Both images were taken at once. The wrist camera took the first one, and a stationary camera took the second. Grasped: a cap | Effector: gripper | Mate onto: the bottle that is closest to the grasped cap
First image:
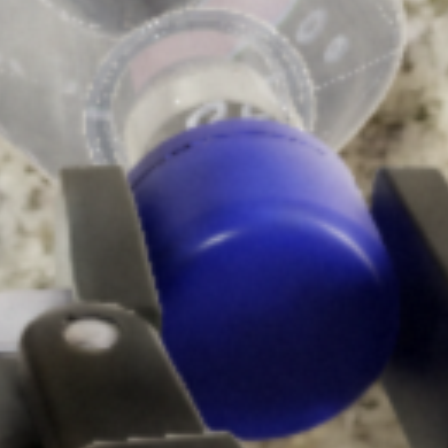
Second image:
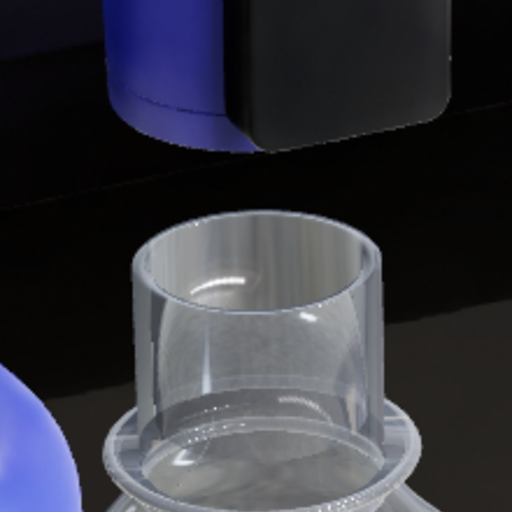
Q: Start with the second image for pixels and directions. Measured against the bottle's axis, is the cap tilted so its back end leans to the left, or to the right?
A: left

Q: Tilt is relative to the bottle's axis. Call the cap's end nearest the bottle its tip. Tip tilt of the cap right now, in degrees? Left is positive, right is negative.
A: -2°

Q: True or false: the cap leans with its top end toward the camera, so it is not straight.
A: True

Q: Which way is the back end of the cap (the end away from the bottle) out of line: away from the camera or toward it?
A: Toward it

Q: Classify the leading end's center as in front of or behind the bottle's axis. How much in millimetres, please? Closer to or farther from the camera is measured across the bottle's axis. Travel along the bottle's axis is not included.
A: 1 mm behind

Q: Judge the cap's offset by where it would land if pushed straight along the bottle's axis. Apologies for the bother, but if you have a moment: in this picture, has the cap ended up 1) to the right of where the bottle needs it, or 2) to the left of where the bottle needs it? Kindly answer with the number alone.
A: 1

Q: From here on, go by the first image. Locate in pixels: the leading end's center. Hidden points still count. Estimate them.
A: [232, 235]

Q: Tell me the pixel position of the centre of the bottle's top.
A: [218, 179]

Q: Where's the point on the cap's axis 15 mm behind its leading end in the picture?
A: [253, 303]

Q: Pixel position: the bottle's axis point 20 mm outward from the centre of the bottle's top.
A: [241, 250]

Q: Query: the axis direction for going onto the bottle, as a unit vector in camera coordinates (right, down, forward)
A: [0.00, -0.45, 0.89]

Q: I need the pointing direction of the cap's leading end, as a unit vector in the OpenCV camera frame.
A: [-0.01, -0.49, 0.87]

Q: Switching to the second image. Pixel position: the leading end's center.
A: [261, 85]

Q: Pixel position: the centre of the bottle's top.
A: [256, 263]

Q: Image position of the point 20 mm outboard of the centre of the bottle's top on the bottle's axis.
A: [251, 82]

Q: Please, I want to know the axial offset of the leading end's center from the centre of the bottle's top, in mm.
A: 19

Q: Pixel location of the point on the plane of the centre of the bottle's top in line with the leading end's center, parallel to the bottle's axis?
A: [266, 256]

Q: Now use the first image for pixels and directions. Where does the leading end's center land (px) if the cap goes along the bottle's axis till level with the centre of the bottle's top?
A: [211, 169]

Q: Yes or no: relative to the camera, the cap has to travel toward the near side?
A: No

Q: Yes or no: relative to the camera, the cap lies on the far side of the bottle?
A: No
